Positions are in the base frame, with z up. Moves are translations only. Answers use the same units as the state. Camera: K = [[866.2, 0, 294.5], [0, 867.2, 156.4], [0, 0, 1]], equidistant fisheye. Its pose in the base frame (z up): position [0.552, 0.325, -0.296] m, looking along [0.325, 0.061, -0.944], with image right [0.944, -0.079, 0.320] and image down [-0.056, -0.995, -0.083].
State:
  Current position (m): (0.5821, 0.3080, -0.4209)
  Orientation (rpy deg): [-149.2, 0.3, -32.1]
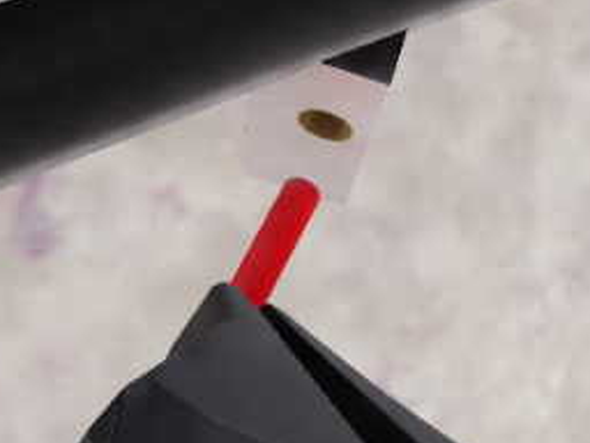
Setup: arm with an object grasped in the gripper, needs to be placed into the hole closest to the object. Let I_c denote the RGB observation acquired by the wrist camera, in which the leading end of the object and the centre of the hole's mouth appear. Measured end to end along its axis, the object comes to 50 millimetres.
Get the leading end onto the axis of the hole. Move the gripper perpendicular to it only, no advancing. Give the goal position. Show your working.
Now at (0.5821, 0.3080, -0.4209)
Move by (-0.0001, -0.0003, -0.0012)
x: 0.5821 - 0.0001 = 0.5820
y: 0.3080 - 0.0003 = 0.3077
z: -0.4209 - 0.0012 = -0.4221
So: (0.5820, 0.3077, -0.4221)
